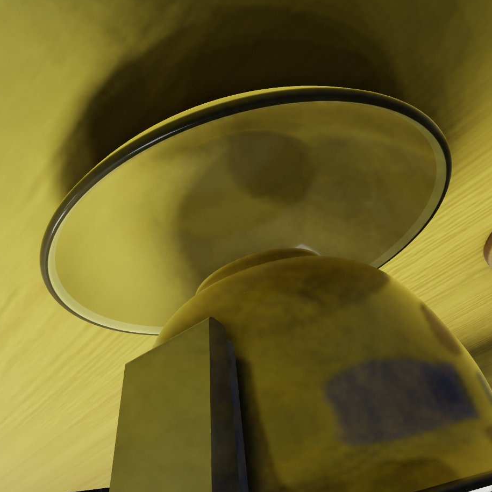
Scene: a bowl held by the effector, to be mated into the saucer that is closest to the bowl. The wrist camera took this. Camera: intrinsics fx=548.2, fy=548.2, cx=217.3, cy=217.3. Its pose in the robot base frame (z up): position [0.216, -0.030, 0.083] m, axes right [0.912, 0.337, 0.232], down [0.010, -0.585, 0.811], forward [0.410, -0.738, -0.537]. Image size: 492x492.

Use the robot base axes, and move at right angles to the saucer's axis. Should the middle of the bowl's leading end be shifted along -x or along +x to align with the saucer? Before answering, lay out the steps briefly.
Move right ≈ 1.2 mm, along [0.85, 0.53, 0.00]
Move farther from the camera ≈ -12.2 mm, along [0.53, -0.85, 0.00]
x: 1.2 × 0.85 + -12.2 × 0.53 = -5.4 mm
So: -x

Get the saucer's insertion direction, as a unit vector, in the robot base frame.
[0.00, 0.00, -1.00]

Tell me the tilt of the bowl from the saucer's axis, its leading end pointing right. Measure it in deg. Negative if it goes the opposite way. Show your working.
Leading end at (259, 283)
30 mm back along its center line: (298, 403)
If it were straight, that would be at (297, 403)
The difference has a component of 0.9 px right
At about 4.57 px/mm, that's 0.9 / 4.57 = 0.2 mm
Its back end leans asin(0.2 / 30) = 0° that way
So: 0

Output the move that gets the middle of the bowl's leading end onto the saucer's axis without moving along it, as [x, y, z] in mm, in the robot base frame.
[-5.4, 11.0, 0.0]

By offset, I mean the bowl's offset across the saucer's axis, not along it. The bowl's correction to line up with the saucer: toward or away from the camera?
Toward

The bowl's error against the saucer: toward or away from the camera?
Away

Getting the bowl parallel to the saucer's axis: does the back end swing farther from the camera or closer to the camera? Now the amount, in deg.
0°

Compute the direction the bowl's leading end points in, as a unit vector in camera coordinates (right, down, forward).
[-0.24, -0.81, 0.53]

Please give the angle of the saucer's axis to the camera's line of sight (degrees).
62°

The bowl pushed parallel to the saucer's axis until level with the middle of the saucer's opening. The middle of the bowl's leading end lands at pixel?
(255, 271)

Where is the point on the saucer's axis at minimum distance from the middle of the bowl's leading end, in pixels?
(258, 261)

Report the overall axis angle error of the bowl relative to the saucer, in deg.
1°
